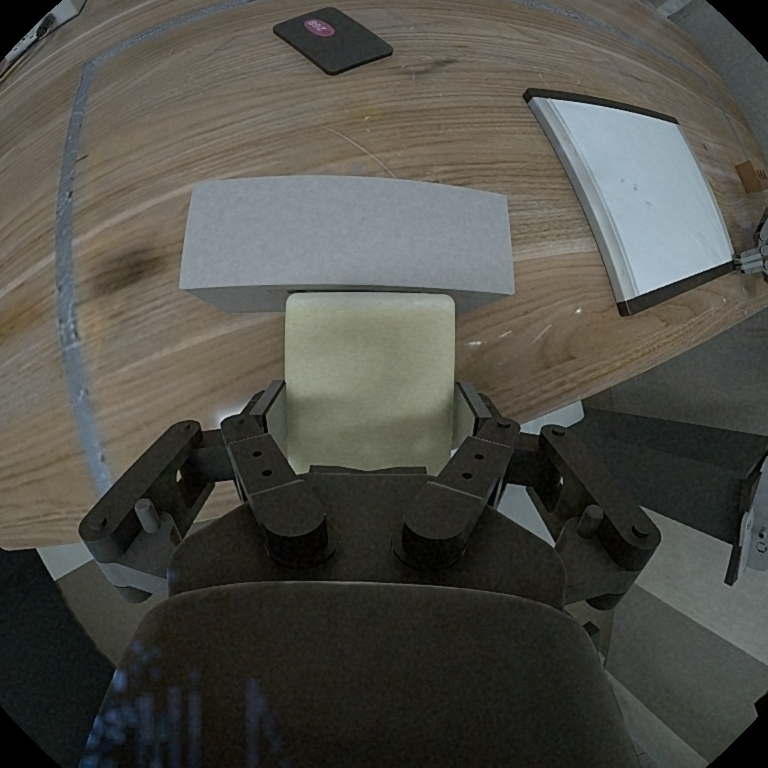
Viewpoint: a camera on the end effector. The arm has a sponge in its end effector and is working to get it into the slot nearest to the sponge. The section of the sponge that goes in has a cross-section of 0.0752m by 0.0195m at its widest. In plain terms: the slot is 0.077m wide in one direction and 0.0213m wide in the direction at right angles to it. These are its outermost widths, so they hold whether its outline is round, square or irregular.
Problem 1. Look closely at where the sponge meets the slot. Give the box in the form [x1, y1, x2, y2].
[230, 270, 520, 560]
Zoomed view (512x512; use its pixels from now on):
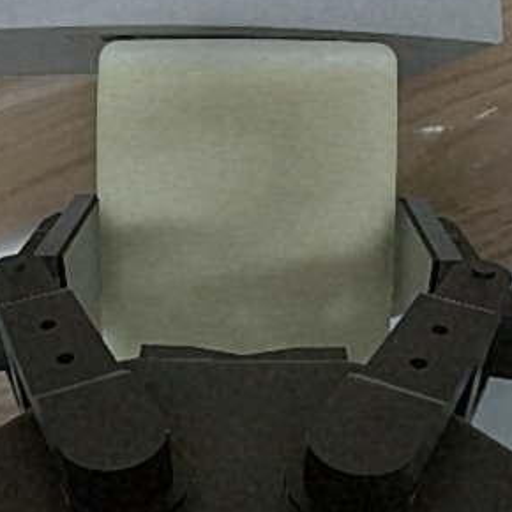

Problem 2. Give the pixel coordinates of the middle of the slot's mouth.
(250, 45)

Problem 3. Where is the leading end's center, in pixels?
(253, 42)

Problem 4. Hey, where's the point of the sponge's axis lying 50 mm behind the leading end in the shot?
(251, 243)

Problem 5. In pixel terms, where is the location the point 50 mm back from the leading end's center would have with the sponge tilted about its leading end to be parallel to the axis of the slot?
(253, 243)

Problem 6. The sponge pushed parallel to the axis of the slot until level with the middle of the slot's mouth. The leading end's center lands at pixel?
(253, 38)

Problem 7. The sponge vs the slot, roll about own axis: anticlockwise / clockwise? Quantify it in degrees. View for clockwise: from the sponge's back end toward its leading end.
anticlockwise, 7.0°

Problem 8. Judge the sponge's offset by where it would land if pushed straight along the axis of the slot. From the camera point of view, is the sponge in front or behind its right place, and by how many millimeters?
In front, 8 mm

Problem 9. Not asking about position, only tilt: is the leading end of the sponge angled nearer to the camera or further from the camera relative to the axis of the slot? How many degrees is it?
nearer, 1.2°

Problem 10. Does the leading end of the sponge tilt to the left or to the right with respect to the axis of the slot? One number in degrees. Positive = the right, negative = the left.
+0.5

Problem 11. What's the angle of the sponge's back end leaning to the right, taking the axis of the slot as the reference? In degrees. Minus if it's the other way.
-0.5

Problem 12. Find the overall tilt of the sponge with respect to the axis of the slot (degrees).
1.3°
